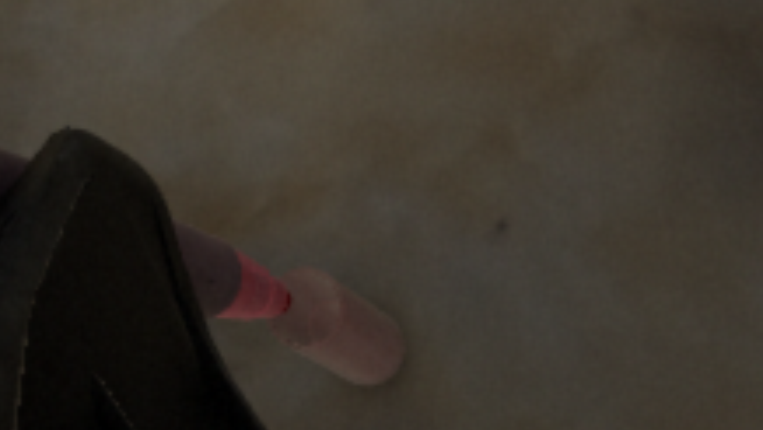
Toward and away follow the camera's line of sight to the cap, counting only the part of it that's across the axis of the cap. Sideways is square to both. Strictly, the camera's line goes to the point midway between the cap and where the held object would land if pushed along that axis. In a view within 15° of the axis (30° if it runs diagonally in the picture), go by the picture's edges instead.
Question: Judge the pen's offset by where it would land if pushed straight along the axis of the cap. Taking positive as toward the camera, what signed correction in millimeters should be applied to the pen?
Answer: +1.9 mm
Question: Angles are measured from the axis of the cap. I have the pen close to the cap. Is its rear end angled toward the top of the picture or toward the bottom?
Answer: Bottom
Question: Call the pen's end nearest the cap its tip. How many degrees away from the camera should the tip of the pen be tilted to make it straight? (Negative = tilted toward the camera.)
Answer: 4°
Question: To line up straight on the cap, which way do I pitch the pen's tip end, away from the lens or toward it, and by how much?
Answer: Away from the lens, 4°
